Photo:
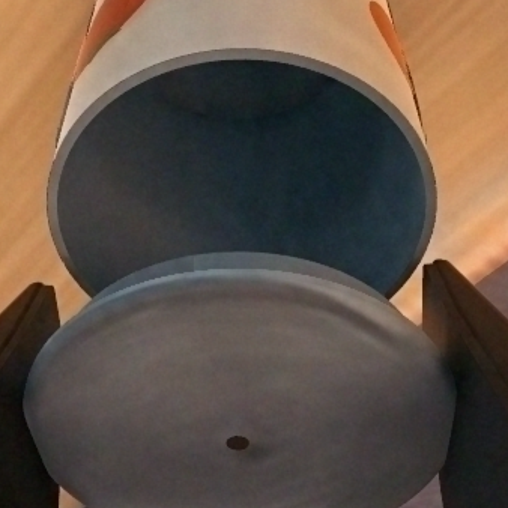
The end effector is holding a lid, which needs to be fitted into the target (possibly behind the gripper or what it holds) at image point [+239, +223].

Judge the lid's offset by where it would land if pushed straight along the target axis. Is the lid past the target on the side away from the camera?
Yes
